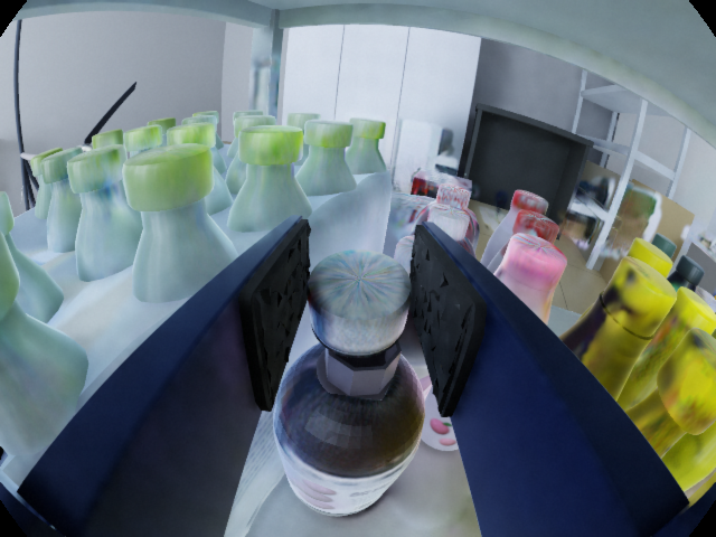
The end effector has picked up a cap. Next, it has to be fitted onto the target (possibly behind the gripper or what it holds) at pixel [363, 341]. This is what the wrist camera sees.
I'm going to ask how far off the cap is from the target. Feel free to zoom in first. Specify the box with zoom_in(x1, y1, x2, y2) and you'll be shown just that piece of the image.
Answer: zoom_in(270, 250, 440, 420)
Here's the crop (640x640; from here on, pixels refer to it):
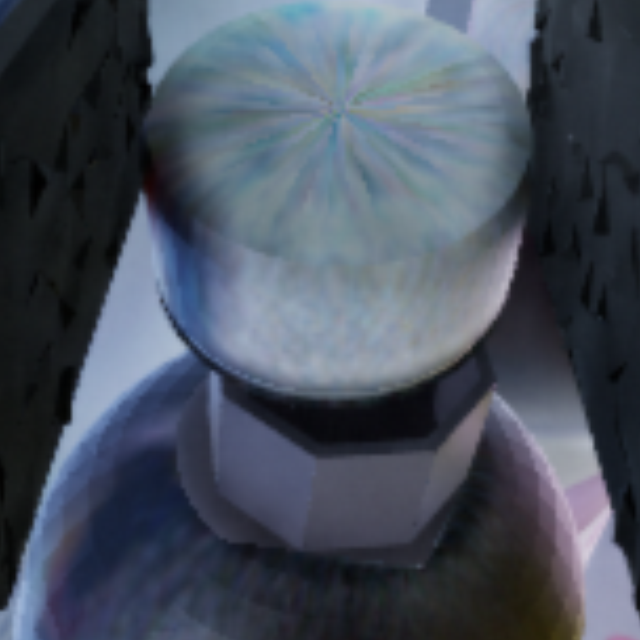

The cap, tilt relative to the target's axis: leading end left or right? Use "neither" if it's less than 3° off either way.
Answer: Right

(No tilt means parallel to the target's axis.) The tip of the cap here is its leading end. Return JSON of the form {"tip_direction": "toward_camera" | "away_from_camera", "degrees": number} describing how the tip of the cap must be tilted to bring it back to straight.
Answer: {"tip_direction": "toward_camera", "degrees": 9}

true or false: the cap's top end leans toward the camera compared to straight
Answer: true

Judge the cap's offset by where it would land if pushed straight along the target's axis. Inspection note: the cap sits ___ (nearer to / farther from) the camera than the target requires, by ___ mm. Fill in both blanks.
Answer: Farther from, 4 mm

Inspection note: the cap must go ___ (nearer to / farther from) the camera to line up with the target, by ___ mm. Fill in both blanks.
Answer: Nearer to, 4 mm

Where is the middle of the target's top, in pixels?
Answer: (353, 347)

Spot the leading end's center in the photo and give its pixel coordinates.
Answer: (332, 258)

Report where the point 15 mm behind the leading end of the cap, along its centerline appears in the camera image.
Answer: (336, 139)

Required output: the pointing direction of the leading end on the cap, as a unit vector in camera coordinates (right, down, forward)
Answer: [-0.02, 0.76, 0.65]

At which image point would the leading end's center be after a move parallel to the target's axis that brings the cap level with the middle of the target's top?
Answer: (325, 307)

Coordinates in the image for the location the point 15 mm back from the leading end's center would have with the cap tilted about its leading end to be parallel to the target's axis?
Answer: (352, 123)
